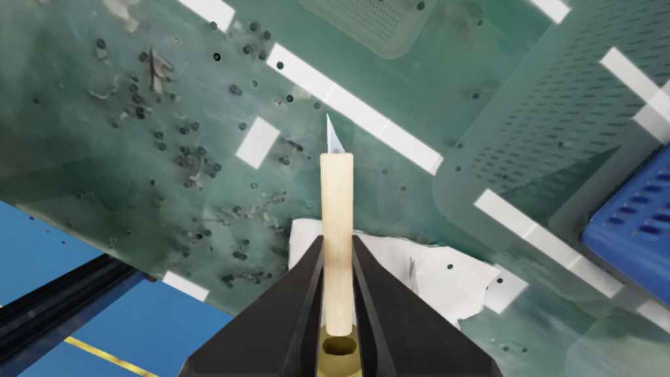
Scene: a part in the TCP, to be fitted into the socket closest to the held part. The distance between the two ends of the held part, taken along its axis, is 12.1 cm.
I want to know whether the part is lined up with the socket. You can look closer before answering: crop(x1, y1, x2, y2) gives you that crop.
crop(260, 217, 420, 377)
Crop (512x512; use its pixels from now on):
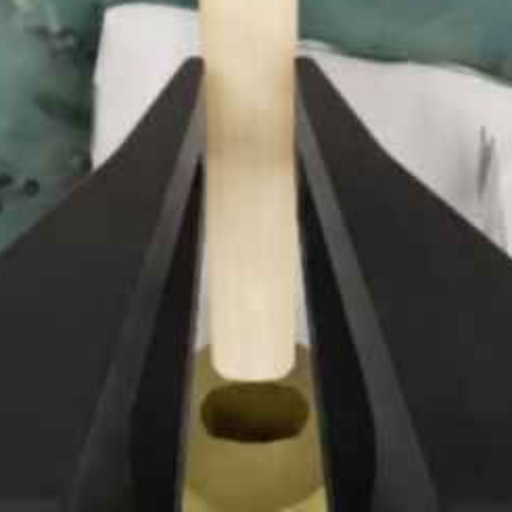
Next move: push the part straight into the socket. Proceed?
Yes. It's lined up and straight, so slide it straight in.
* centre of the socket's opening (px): (254,411)
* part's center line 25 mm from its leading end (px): (251,252)
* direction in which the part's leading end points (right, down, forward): [0.02, 0.97, 0.25]
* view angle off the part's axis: 42°
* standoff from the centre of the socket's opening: 11.8 mm
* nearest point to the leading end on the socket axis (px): (253,361)
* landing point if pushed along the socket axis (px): (254,419)
